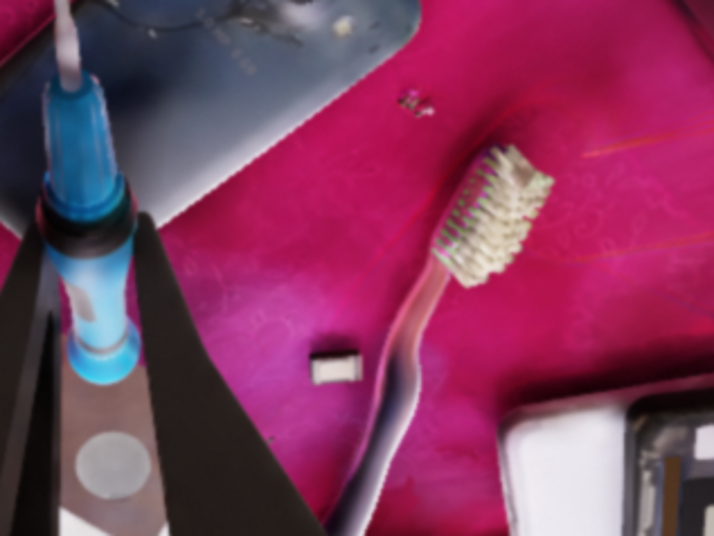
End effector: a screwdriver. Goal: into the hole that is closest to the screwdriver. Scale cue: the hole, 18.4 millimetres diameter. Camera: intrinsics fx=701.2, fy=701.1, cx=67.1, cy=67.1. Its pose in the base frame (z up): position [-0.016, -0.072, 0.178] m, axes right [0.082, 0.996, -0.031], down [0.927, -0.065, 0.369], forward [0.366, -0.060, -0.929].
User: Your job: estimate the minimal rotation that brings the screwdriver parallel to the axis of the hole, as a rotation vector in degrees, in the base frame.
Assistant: [0, -27, 0]

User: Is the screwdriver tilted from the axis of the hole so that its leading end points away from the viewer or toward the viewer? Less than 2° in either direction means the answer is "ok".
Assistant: Away

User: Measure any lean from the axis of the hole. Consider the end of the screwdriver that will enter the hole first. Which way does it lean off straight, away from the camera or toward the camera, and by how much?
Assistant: Away from the camera, 27°

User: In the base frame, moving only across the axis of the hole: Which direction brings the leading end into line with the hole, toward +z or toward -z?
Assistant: +z

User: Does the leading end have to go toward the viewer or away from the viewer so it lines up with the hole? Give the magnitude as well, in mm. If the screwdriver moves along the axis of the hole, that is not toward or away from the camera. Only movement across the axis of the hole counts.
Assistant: Toward, 5.7 mm

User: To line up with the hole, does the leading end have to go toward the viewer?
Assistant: Yes

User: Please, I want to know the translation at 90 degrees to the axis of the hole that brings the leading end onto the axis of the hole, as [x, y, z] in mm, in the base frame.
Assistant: [0.0, 0.3, 5.7]
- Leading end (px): (103, 346)
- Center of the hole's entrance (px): (113, 463)
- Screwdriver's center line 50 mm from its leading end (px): (91, 248)
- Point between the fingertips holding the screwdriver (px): (92, 231)
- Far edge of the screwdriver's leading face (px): (100, 309)
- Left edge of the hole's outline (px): (75, 466)
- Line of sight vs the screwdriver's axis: 20°
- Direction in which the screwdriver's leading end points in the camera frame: [0.08, 0.66, 0.75]
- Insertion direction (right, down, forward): [0.08, 0.93, 0.37]
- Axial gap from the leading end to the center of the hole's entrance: 31.7 mm
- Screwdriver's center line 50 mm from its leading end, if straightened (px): (88, 161)
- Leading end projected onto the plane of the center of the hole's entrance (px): (111, 443)
